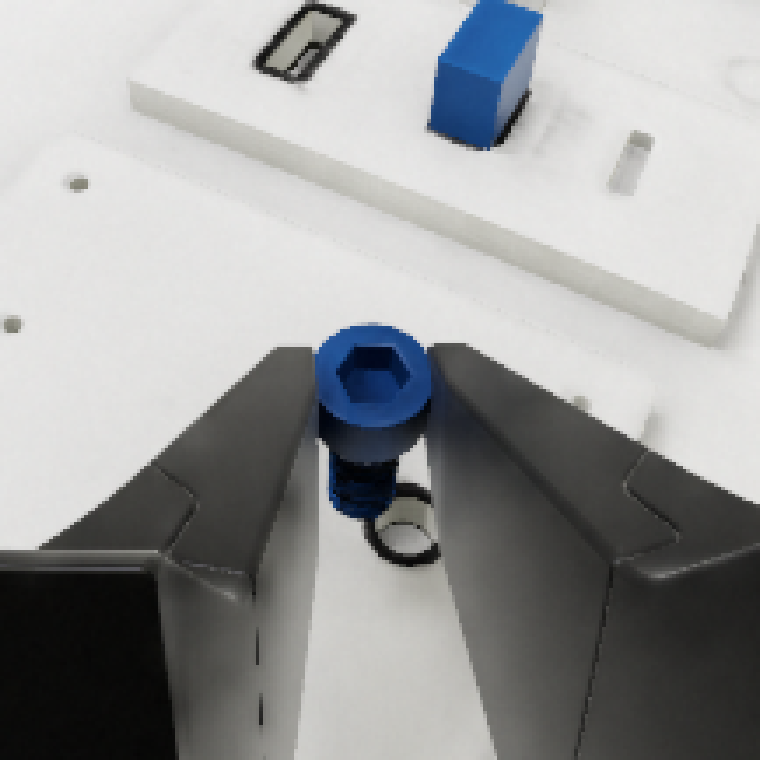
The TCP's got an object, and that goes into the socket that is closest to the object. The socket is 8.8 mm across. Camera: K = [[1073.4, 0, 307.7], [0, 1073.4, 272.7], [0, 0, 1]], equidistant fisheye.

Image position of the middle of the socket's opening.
[408, 524]
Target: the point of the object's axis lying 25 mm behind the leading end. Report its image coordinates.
[371, 388]
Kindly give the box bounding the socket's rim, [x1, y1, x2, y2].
[375, 495, 440, 554]
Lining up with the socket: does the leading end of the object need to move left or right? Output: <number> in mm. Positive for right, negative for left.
6.7
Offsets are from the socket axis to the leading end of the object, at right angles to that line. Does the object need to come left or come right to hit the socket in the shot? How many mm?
Right, 6.7 mm
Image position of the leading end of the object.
[360, 492]
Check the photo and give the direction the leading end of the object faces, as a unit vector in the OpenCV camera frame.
[0.00, 0.60, 0.80]
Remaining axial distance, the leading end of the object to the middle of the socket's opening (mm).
15.0 mm
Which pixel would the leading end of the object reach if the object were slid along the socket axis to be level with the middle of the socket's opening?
[355, 540]
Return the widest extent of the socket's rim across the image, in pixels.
65 px
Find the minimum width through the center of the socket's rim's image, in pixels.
58 px
